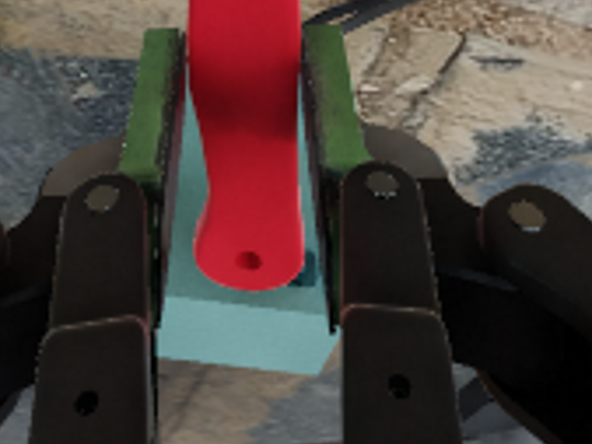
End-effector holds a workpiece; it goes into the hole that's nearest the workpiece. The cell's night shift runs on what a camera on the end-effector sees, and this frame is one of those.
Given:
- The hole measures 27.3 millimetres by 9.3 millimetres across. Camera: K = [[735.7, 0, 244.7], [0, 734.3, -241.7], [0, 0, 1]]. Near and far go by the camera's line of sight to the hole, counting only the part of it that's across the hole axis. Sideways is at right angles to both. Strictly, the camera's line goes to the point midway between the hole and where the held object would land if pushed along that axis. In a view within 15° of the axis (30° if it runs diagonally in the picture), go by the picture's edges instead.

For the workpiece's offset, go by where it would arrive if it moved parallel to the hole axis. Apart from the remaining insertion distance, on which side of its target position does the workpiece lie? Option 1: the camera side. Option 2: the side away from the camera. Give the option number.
1

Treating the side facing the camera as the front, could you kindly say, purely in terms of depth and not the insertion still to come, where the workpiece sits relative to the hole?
In front of it

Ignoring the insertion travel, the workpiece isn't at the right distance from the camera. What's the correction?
Move it farther from the camera.

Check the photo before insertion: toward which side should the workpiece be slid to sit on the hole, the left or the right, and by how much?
The right, 2.4 mm

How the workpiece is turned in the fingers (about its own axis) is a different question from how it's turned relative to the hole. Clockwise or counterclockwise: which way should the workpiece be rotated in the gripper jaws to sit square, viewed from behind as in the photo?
Counterclockwise

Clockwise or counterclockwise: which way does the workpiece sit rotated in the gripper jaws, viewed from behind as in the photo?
Clockwise

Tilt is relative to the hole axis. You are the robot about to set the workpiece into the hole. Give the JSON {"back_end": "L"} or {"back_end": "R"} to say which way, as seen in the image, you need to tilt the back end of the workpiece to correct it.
{"back_end": "R"}

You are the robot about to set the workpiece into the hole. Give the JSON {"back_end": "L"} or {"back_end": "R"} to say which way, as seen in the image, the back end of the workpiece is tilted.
{"back_end": "L"}
